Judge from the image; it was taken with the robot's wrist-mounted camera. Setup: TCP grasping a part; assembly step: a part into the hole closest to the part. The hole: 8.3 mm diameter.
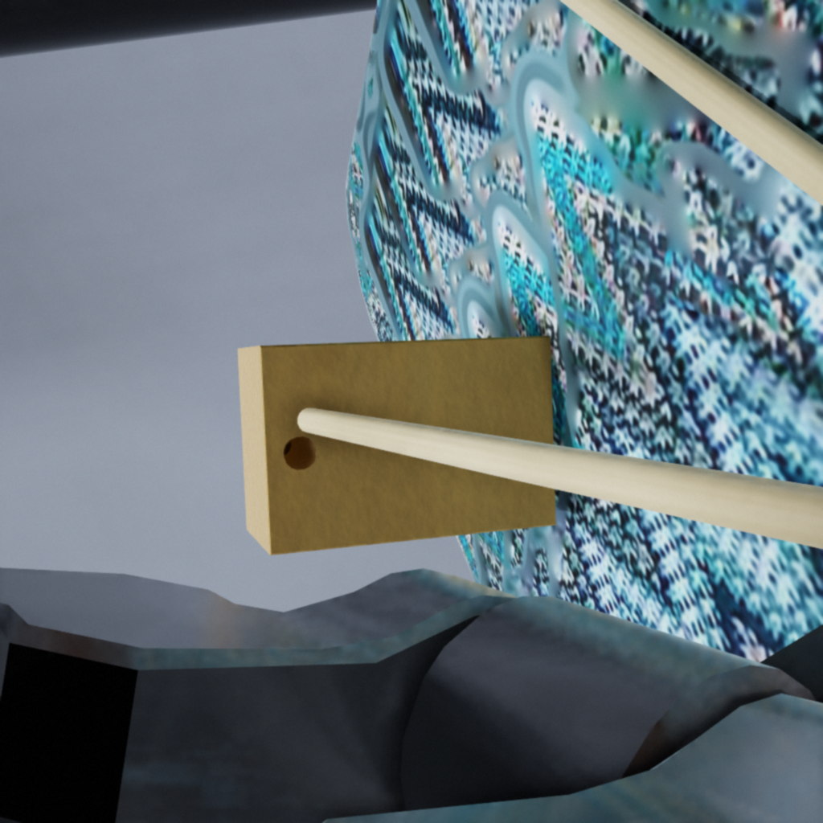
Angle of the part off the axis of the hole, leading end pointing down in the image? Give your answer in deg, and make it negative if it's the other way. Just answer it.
-2

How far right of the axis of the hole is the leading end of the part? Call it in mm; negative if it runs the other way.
0

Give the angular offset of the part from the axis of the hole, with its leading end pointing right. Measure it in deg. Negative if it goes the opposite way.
-11

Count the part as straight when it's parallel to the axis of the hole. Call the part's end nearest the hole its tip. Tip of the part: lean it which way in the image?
Right

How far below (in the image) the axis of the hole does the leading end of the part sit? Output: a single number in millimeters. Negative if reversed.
-9

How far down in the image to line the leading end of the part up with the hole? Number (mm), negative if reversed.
9

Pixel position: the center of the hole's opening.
(300, 453)

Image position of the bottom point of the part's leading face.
(307, 432)

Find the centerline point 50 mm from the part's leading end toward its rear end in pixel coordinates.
(409, 439)

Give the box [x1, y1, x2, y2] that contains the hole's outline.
[283, 436, 316, 469]

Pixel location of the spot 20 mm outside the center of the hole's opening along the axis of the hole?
(317, 460)

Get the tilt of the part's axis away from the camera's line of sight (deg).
24°

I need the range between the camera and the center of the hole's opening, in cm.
23.8 cm

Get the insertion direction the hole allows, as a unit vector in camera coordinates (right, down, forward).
[-0.32, -0.05, 0.95]

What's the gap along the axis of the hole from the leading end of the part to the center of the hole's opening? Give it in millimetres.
Hard to tell when looking along the axis: roughly 0 to 14 mm. A side view would settle it.

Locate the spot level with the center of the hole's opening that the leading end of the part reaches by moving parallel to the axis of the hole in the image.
(299, 417)
